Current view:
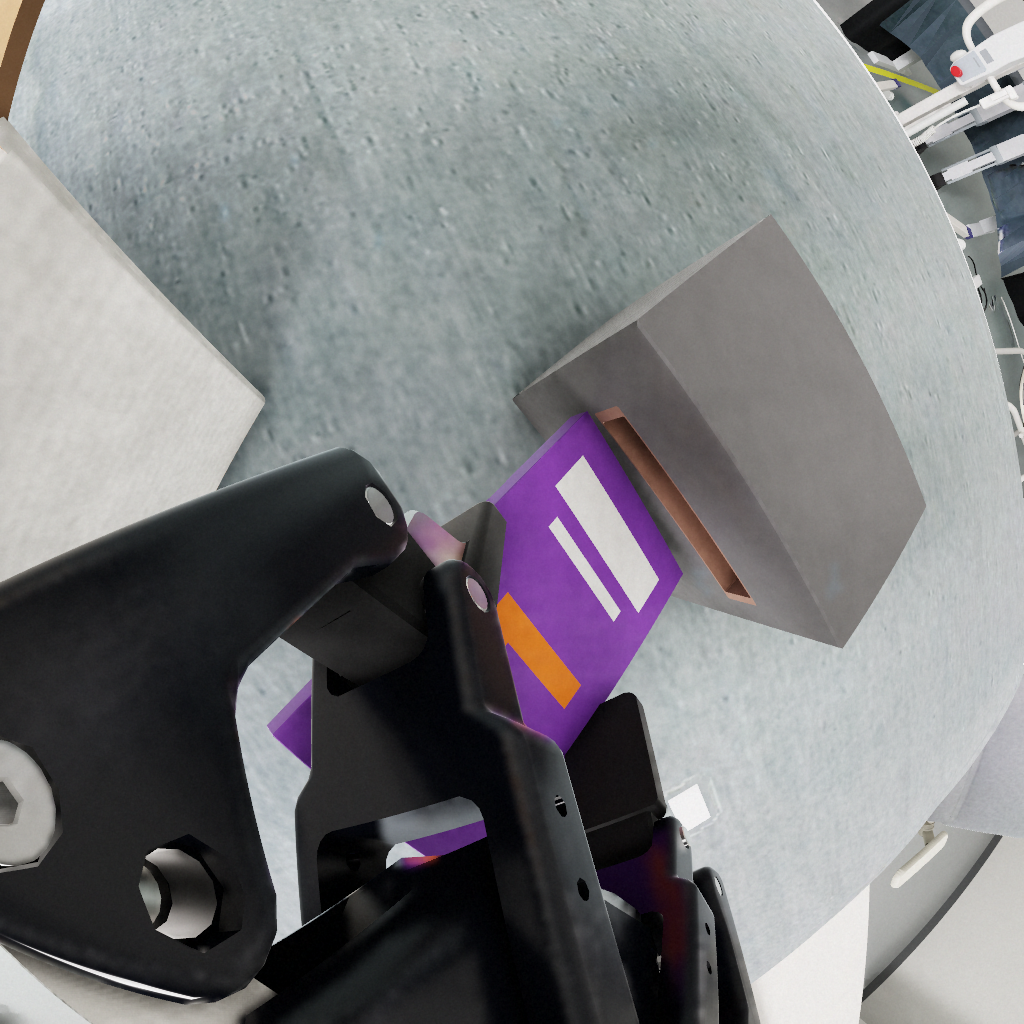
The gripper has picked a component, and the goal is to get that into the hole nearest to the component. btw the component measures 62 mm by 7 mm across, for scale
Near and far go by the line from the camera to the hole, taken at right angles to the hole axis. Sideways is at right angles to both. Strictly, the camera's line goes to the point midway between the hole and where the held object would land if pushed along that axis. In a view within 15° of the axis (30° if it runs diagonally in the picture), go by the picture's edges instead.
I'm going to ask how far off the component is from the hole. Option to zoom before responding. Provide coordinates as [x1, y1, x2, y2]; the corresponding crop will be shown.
[480, 380, 860, 760]
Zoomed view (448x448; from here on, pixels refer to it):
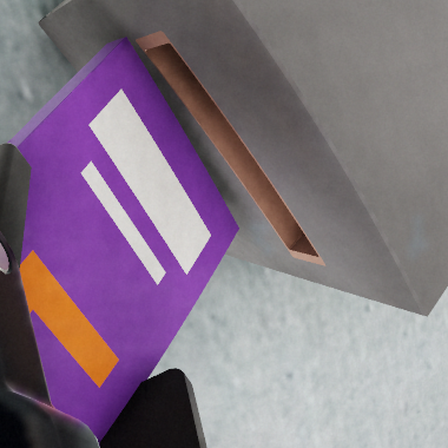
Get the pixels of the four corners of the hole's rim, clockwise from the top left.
(144,50), (169,42), (319,257), (288,249)
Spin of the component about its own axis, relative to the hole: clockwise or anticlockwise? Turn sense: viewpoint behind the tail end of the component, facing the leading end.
clockwise
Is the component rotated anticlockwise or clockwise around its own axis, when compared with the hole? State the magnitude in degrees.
clockwise, 7 degrees
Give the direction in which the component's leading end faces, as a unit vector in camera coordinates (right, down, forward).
[0.58, -0.62, 0.53]
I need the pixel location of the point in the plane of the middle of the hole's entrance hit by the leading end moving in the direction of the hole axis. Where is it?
(189,130)
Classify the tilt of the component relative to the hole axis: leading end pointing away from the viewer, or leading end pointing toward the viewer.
away
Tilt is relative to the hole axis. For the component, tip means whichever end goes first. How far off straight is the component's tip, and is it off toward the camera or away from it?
20°, away from the camera
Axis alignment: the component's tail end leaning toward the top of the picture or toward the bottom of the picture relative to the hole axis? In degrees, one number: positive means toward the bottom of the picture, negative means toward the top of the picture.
+7
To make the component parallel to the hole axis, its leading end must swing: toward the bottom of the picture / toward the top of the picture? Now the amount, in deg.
down, 7 degrees
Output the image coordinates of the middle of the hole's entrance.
(238,157)
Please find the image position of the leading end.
(178,140)
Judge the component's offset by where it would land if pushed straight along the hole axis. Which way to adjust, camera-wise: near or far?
Near.
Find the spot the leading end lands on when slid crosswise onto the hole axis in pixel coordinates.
(227,169)
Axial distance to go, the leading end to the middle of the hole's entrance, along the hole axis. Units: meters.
0.004 m
